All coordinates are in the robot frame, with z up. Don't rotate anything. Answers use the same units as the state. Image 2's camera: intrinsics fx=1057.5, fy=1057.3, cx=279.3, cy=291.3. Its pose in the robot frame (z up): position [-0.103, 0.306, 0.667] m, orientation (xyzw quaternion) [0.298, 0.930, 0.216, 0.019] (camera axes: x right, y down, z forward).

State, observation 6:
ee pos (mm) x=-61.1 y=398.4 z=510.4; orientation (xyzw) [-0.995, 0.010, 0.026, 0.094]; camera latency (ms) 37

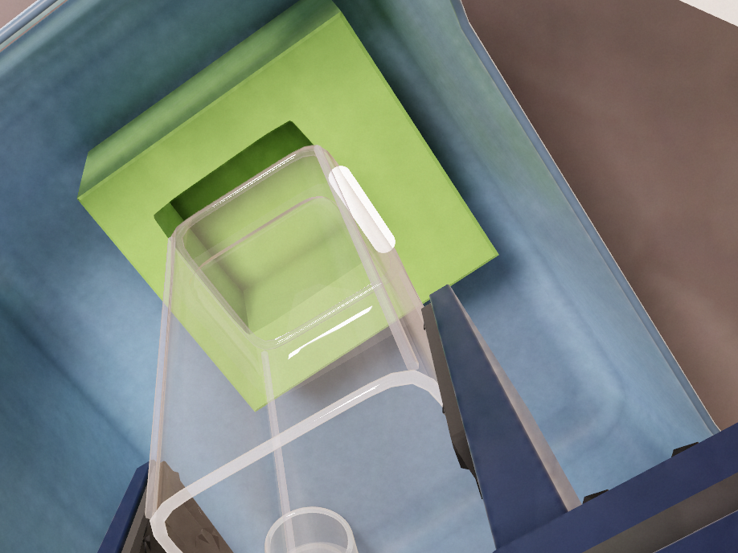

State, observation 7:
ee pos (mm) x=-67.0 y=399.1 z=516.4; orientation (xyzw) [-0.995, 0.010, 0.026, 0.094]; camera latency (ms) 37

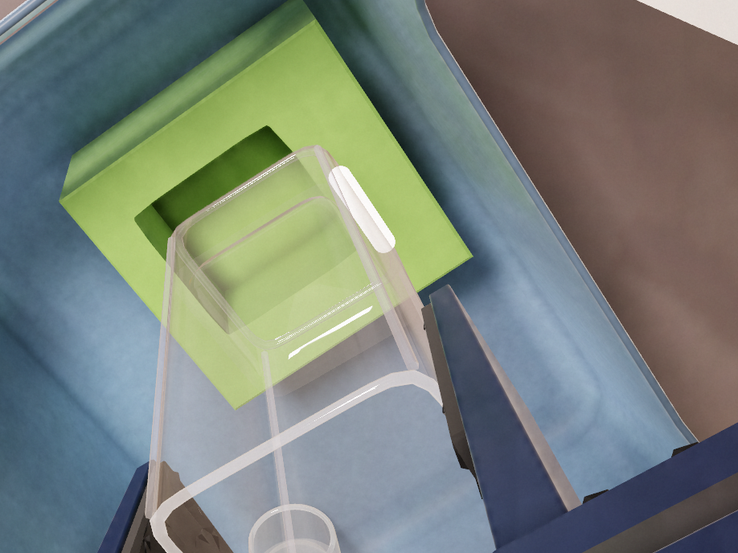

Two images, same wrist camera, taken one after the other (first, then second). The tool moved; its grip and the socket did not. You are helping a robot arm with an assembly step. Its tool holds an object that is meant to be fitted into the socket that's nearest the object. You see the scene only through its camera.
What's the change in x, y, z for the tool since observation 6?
x=-5.9 y=0.7 z=6.0

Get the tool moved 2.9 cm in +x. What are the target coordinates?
x=-38.0 y=399.1 z=516.4

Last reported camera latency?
37 ms
